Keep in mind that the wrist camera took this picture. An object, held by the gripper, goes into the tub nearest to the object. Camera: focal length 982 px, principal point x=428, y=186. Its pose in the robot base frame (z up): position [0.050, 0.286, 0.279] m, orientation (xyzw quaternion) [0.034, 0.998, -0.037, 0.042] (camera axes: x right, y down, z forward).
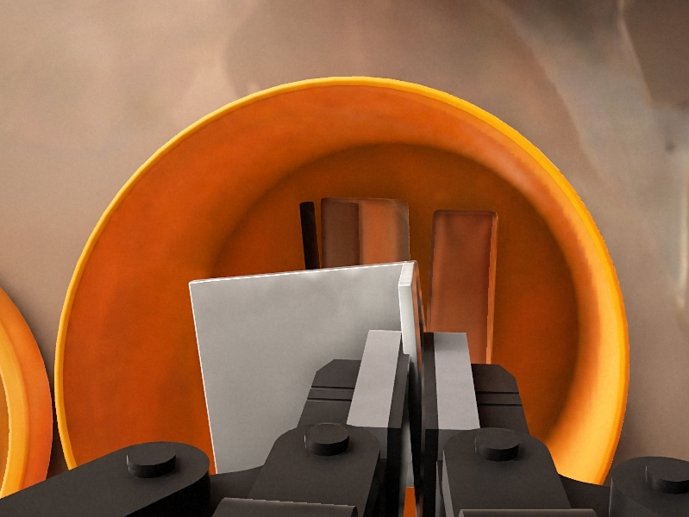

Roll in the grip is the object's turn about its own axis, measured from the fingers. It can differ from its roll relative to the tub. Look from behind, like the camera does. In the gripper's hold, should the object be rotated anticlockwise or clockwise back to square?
It should be rotated clockwise by 9 degrees.

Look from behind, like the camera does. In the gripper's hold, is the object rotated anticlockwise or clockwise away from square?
It's rotated anticlockwise by 9 degrees.

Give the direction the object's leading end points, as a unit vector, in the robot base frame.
[0.07, -0.07, -1.00]

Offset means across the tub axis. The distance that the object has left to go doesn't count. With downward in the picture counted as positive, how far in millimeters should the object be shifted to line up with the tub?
-1 mm

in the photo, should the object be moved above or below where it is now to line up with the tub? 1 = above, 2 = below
1

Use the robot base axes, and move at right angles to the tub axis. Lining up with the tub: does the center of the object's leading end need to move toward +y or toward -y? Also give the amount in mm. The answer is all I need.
-y, 1 mm

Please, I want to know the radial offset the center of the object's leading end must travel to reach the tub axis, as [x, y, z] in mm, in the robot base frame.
[-0.7, -1.0, 0.0]

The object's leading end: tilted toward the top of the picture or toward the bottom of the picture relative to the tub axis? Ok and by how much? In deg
up, 4°

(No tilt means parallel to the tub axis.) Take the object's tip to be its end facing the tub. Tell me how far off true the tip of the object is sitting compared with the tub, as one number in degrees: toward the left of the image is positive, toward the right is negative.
4°

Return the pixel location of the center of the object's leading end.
x=317, y=380

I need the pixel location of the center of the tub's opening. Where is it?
x=338, y=364

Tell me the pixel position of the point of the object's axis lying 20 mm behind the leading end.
x=301, y=405

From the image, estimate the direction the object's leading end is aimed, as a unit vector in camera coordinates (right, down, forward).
[0.01, 0.00, 1.00]

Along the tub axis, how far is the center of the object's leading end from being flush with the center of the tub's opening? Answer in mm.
Unclear when looking along the axis: roughly 11 to 32 mm. A side view would help.

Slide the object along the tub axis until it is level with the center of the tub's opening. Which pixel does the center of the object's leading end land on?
x=335, y=369

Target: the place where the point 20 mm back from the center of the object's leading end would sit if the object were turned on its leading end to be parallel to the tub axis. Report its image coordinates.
x=292, y=397

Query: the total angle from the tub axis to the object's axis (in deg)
6°
